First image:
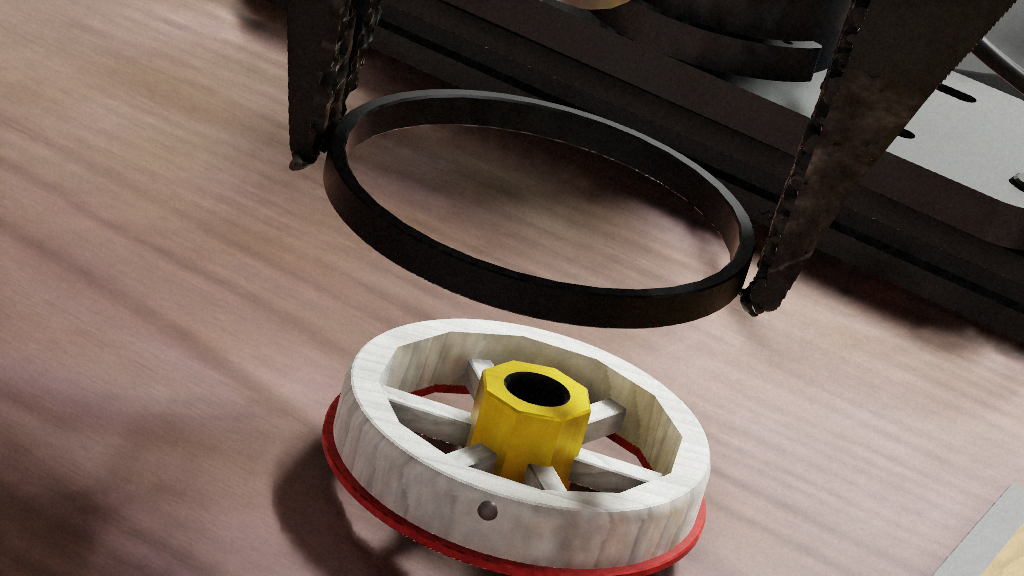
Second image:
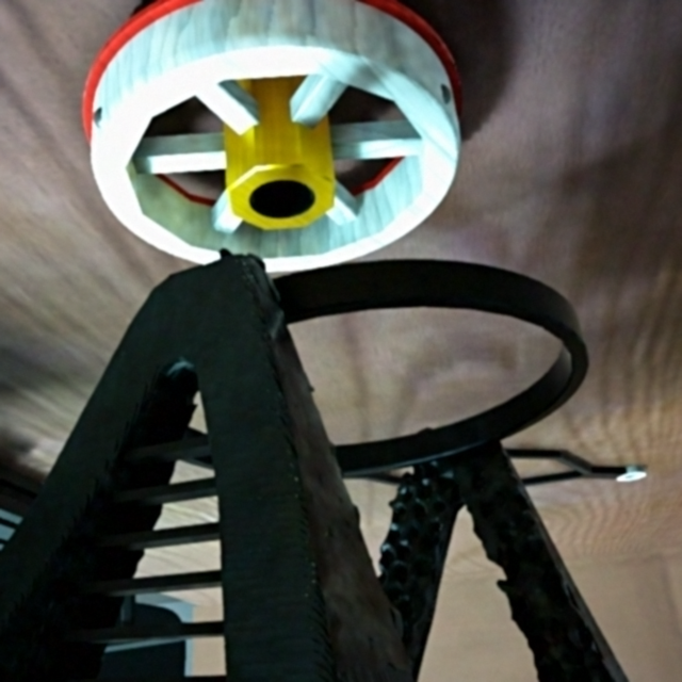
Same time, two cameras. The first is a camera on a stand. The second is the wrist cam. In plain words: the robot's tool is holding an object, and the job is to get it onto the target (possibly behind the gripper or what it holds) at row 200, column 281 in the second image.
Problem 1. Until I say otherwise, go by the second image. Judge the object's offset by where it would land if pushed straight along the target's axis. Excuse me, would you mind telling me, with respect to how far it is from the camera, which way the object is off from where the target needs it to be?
Too far from the camera
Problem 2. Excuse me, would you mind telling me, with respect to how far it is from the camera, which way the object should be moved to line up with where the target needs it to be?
Nearer the camera
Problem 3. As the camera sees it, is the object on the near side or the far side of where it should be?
the far side
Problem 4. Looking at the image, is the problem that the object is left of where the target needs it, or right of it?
It's right of it.
